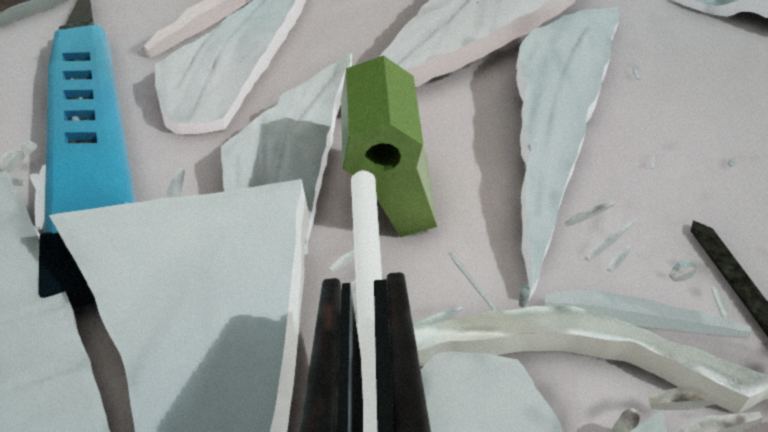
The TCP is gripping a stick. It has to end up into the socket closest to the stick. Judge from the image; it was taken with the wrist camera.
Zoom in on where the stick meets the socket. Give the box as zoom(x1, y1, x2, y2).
zoom(300, 130, 450, 280)
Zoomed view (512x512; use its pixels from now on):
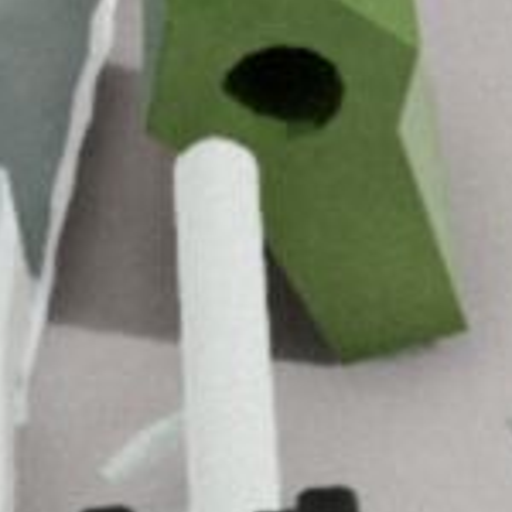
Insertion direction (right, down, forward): [-0.06, -0.70, 0.71]
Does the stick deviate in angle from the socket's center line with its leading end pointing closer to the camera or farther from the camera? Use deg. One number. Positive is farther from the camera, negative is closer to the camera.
-13
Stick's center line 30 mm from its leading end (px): (232, 461)
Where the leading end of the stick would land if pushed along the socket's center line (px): (212, 107)
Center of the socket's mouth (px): (282, 93)
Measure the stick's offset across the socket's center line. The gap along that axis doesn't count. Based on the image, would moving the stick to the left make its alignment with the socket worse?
Yes
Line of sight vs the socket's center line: 40 degrees
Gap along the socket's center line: 6 mm
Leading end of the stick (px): (214, 151)
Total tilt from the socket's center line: 13 degrees
